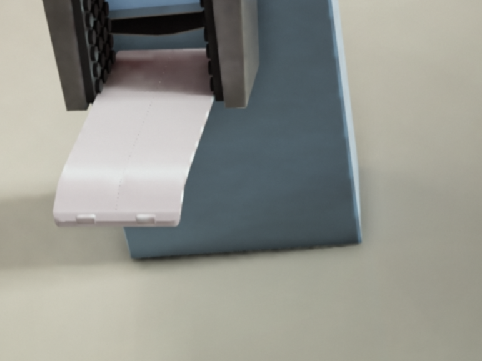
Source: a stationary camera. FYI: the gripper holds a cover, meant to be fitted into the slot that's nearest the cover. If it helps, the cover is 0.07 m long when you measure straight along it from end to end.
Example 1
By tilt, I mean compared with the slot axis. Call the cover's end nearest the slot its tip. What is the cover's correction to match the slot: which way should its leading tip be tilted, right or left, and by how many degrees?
Left, 9 degrees
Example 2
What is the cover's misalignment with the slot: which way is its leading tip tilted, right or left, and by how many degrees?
Right, 9 degrees
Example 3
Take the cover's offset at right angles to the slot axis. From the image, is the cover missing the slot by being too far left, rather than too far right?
No
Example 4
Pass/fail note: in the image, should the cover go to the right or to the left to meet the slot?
To the left
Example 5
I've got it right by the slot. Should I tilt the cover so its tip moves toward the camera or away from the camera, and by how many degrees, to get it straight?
Tip toward the camera, 19°
